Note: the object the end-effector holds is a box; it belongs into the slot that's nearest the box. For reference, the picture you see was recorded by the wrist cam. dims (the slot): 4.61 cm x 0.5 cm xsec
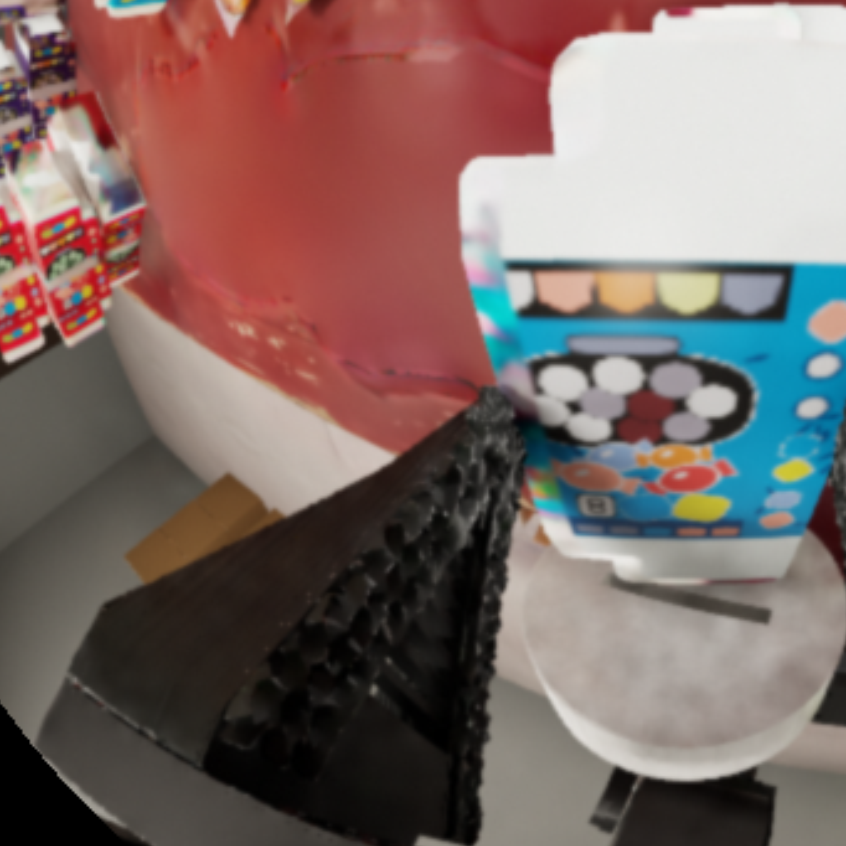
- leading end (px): (700, 579)
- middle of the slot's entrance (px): (684, 599)
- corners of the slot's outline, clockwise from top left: (608, 570), (772, 609), (768, 624), (600, 584)
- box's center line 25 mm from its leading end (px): (705, 540)
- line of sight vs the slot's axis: 32.3°
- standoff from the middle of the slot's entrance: 0.003 m
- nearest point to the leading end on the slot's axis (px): (684, 594)
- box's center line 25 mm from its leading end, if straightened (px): (700, 522)
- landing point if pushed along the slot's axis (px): (700, 584)
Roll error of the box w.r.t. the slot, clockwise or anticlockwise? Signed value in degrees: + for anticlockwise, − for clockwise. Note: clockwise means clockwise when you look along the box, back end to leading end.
17.9
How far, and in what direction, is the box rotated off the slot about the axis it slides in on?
17.9 degrees counterclockwise
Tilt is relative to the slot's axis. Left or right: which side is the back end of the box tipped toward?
Right
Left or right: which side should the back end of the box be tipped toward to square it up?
Left
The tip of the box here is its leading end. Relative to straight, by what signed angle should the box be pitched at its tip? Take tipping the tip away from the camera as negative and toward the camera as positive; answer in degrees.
+12.0°
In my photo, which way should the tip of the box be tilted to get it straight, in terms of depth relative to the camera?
Toward the camera
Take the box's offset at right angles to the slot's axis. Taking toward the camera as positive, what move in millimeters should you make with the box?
5 mm
